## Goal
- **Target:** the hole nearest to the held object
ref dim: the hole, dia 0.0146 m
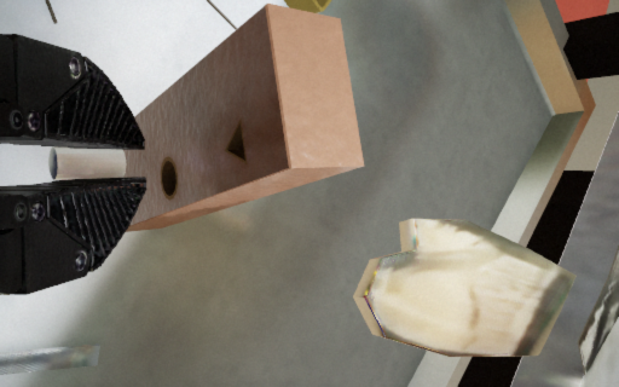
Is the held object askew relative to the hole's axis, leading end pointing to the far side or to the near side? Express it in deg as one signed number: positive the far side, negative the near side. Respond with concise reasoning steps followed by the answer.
If it were straight, the held object would be seen about 72° from end-on
It's seen about 71° from end-on
Its tail end leans 72 - 71 = 1° to the near side, so its leading end points to the far side
Final answer: +1
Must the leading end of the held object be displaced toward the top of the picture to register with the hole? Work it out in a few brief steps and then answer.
Leading end at (121, 163), hole at (168, 178)
Gap along the axis ≈ 18.3 mm
Pushed straight in, it lands at (166, 162)
Its miss has a component of 16.0 px toward the top of the picture
Scale that way ≈ 2.42 px/mm
Offset = 16.0 / 2.42 = 6.6 mm
Final answer: no
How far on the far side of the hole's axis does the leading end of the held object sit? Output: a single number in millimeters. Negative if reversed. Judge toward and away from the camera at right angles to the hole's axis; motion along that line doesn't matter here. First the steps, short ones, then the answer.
Leading end at (121, 163), hole at (168, 178)
Gap along the axis ≈ 18.3 mm
Pushed straight in, it lands at (166, 162)
Its miss has a component of 1.8 px to the far side
Scale that way ≈ 0.97 px/mm
Offset = 1.8 / 0.97 = 1.9 mm
Final answer: +1.9
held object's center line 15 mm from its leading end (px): (81, 163)
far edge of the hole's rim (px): (161, 178)
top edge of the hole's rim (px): (168, 160)
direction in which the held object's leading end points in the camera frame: [0.77, -0.04, 0.64]
